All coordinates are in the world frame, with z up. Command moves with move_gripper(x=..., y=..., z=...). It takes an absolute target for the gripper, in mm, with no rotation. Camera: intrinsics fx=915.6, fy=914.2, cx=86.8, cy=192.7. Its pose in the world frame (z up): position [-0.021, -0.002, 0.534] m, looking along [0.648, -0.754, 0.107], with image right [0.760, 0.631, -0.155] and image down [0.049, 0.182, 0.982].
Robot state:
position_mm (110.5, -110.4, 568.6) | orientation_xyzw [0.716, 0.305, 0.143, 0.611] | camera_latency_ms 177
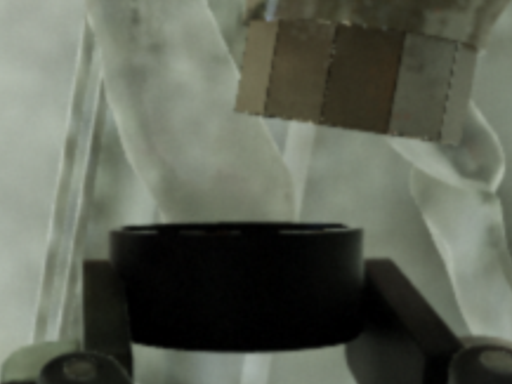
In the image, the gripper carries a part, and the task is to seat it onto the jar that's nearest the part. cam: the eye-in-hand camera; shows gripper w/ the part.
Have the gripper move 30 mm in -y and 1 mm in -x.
move_gripper(x=109.5, y=-140.4, z=568.6)
